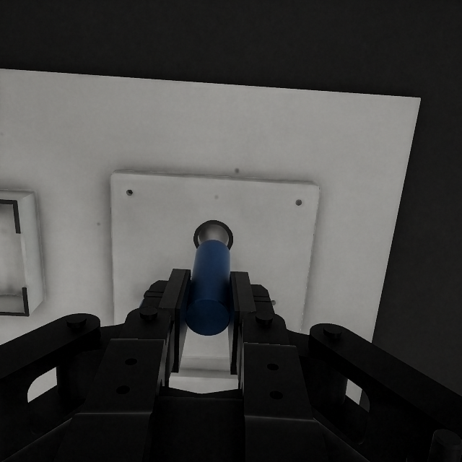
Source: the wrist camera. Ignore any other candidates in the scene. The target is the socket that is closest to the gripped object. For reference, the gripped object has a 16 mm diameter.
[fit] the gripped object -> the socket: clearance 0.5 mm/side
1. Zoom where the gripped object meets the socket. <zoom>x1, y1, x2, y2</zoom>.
<zoom>140, 160, 310, 330</zoom>
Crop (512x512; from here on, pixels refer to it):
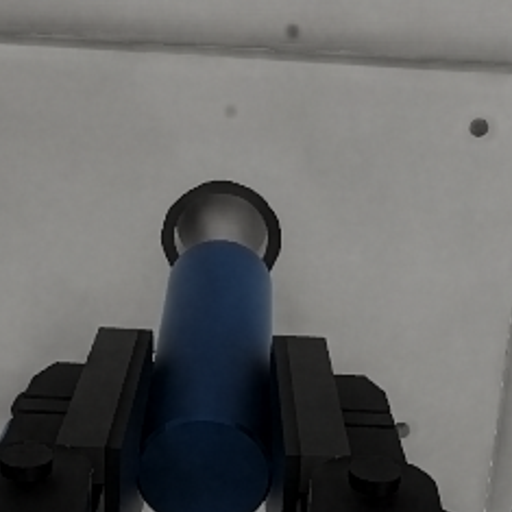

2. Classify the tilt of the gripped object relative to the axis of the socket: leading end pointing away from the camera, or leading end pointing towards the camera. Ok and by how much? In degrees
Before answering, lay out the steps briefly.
If it were straight, the gripped object would be seen about 22° from end-on
It's seen about 26° from end-on
Its rear end leans 26 - 22 = 4° away from the camera, so its leading end points towards the camera
=> towards, 4°

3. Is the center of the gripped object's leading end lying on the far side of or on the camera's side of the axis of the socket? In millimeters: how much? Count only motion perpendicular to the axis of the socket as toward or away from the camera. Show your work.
Leading end at (220, 286), socket at (221, 238)
Gap along the axis ≈ 36.4 mm
Pushed straight in, it lands at (225, 211)
Its miss has a component of 26.9 px towards the camera
Scale that way ≈ 5.19 px/mm
Offset = 26.9 / 5.19 = 5.2 mm
=> camera's side, 5.2 mm
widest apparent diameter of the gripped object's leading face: 104 px
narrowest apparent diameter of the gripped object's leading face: 93 px
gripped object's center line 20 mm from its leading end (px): (214, 350)
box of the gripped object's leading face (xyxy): [168, 238, 272, 332]
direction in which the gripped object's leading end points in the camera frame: [0.00, -0.39, 0.92]
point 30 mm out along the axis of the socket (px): (216, 301)
